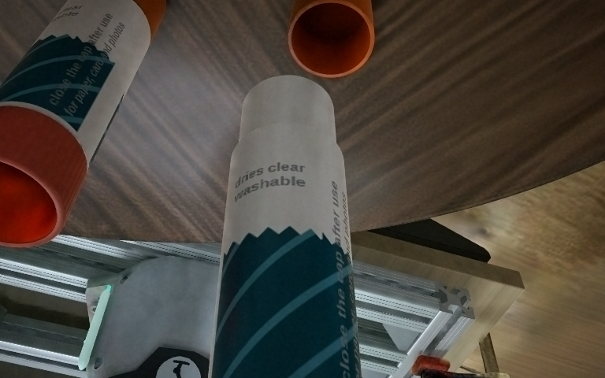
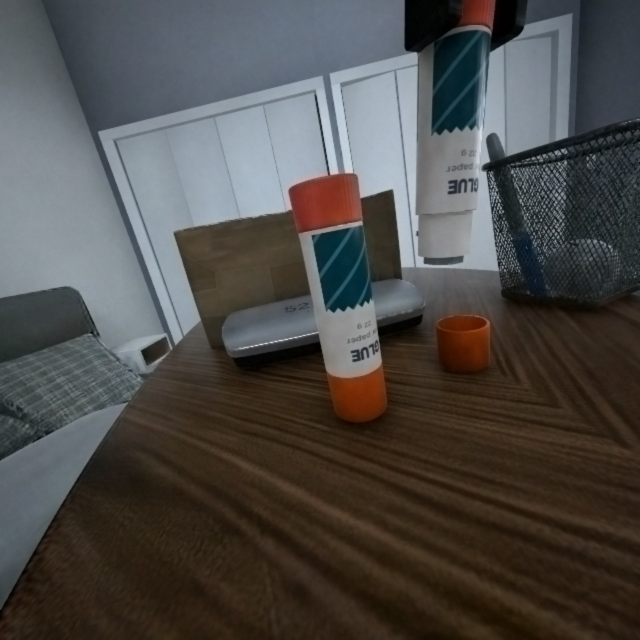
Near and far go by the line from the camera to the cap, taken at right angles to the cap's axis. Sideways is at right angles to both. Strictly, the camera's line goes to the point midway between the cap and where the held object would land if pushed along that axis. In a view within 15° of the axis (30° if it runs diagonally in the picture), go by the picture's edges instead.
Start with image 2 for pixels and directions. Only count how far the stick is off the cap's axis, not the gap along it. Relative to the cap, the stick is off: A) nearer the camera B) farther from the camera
A
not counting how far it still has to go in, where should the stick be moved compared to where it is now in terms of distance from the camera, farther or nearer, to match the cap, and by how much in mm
farther, 7.3 mm
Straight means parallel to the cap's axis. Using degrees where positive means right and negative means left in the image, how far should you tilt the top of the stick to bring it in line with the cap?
-6°
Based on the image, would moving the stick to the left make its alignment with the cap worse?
Yes
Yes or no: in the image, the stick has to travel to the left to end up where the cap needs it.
No
